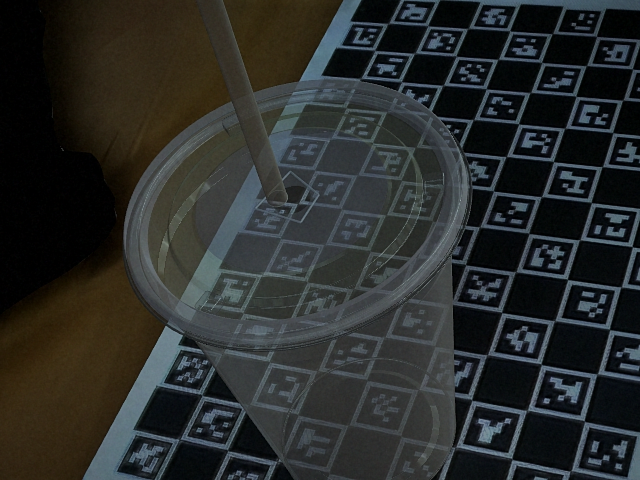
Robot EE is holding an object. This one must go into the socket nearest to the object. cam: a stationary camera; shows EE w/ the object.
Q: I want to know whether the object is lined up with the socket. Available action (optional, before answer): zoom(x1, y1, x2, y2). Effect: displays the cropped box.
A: zoom(150, 80, 320, 250)
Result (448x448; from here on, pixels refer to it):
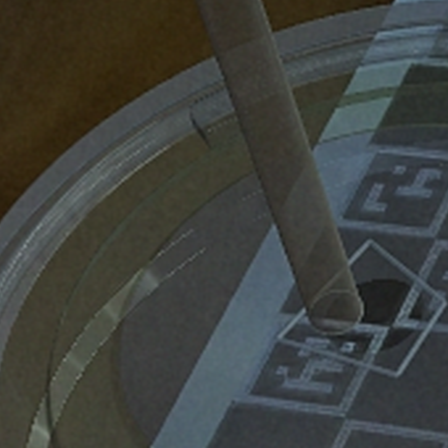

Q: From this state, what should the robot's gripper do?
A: Swing the object's rear end 7 deg further from the camera, pivoting on its lower end. Move the object 3 mm to the right and 4 mm further from the camera. Then push it straight in.
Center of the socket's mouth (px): (360, 307)
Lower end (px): (336, 313)
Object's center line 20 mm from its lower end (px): (296, 196)
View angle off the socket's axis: 46 deg
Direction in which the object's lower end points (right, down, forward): [0.17, 0.56, 0.81]
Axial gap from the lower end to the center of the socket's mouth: 4 mm
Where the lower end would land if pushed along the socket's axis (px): (344, 339)
